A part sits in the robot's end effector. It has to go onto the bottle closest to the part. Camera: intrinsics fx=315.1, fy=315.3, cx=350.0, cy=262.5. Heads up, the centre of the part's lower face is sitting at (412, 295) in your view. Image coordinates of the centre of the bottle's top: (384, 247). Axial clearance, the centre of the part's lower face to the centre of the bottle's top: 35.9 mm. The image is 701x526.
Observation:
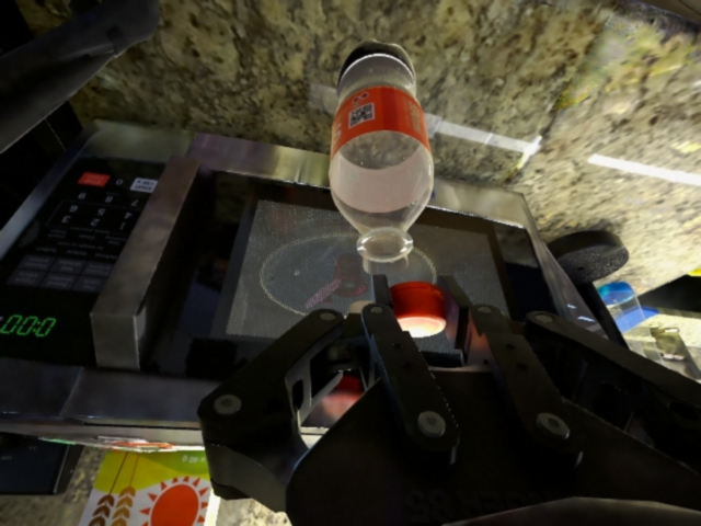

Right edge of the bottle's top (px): (413, 244)
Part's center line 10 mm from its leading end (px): (414, 314)
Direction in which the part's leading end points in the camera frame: [0.03, -0.84, 0.54]
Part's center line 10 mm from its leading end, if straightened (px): (414, 314)

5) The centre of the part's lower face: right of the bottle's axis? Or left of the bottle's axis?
Right

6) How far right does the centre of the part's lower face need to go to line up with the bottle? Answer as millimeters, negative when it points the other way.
-13
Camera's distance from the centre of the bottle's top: 18.6 cm
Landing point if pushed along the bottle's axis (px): (406, 239)

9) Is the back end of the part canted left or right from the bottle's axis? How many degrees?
1° left

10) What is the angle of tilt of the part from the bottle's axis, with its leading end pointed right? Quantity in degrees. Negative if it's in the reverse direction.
1

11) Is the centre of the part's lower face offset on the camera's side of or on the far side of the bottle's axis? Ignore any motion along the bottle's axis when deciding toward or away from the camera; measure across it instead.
Camera's side

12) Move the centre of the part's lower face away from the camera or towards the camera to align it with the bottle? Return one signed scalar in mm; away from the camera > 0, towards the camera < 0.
6
